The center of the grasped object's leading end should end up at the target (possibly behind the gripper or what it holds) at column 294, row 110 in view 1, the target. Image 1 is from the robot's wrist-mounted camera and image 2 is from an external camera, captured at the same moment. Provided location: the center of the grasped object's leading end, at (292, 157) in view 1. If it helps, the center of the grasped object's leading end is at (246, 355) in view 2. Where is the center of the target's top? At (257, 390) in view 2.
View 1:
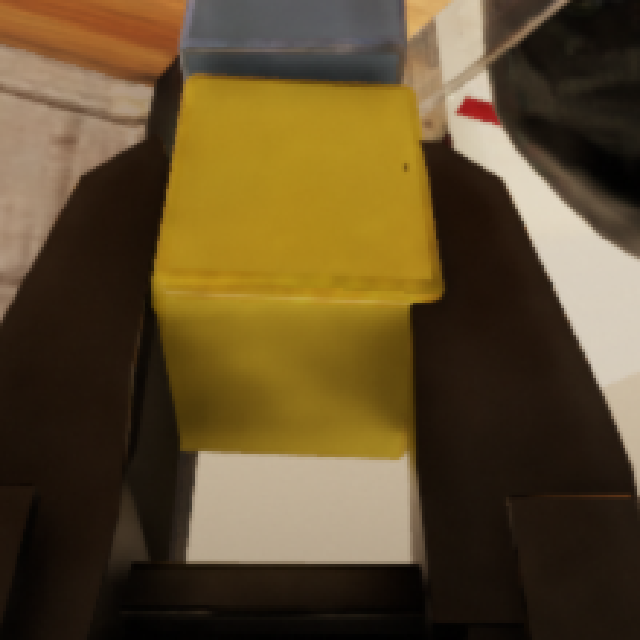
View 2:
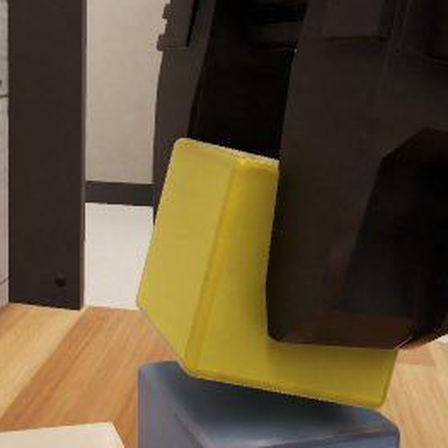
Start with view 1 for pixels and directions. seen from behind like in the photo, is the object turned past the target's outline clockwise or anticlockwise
clockwise
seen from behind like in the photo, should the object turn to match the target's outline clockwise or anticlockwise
anticlockwise
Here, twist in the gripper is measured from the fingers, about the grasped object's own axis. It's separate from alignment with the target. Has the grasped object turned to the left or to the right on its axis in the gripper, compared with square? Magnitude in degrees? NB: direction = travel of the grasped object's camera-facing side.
8° right
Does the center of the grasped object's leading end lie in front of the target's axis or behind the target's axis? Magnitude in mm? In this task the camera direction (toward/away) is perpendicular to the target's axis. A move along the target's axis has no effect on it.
2.0 mm behind
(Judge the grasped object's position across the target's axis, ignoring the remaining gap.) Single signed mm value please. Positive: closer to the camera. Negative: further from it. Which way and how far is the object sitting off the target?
-2.0
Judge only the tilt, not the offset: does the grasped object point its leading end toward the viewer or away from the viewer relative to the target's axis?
Away
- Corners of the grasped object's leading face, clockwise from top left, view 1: (186, 66), (416, 80), (387, 236), (180, 226)
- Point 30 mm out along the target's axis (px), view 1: (295, 356)
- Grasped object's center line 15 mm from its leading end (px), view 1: (293, 259)
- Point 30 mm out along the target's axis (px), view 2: (265, 195)
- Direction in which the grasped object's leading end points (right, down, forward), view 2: [-0.24, 0.97, 0.06]
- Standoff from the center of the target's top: 5.6 mm
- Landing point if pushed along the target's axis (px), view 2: (244, 391)
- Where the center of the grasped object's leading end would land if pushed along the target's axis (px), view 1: (292, 118)
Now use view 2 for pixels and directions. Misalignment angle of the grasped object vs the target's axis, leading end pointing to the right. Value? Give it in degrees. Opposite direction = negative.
-12
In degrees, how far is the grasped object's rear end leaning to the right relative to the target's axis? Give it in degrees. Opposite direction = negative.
12
